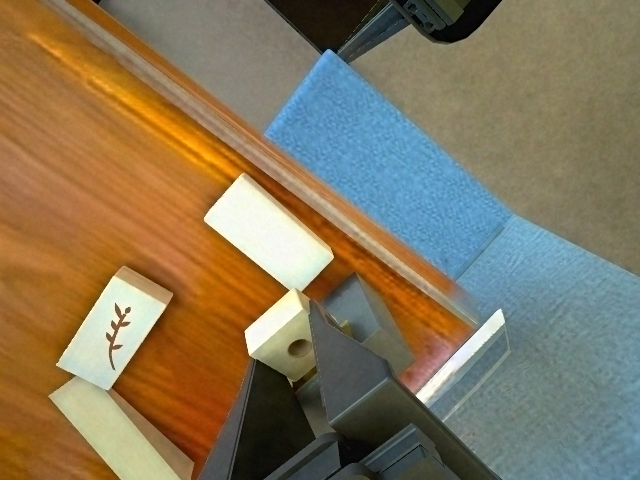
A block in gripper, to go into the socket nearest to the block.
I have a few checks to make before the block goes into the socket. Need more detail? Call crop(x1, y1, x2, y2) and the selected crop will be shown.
crop(270, 260, 410, 400)
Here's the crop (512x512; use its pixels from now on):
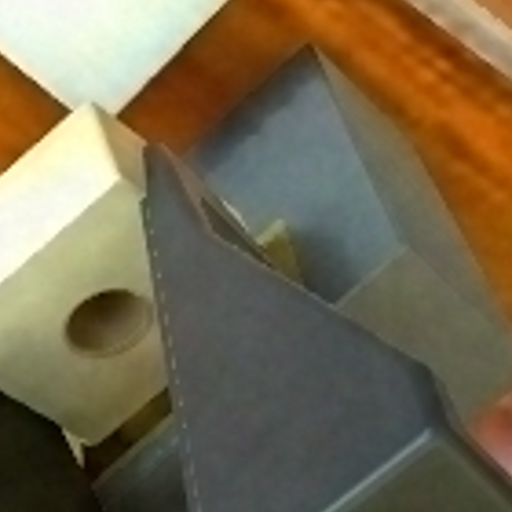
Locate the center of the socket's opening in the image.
(175, 362)
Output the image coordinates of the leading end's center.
(169, 329)
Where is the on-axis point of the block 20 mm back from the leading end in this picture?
(63, 258)
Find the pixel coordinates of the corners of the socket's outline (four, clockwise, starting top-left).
(79, 405), (262, 243), (283, 314), (83, 489)
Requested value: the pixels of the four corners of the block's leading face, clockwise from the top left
(67, 361), (242, 213), (281, 294), (94, 450)
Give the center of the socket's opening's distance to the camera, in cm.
19.9 cm
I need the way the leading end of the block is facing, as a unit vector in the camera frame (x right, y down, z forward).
[0.62, 0.56, 0.55]
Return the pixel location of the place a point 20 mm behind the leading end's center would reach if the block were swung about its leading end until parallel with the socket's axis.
(56, 230)
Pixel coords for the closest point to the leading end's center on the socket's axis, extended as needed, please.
(156, 345)
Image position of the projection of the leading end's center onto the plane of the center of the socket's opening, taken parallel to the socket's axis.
(188, 346)
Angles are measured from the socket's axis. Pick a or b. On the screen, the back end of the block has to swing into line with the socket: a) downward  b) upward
b
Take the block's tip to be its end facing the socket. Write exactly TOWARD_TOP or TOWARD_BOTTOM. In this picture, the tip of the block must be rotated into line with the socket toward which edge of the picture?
TOWARD_BOTTOM
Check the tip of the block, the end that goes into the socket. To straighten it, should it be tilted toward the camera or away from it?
Toward the camera
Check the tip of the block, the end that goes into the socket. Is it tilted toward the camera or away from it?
Away from it
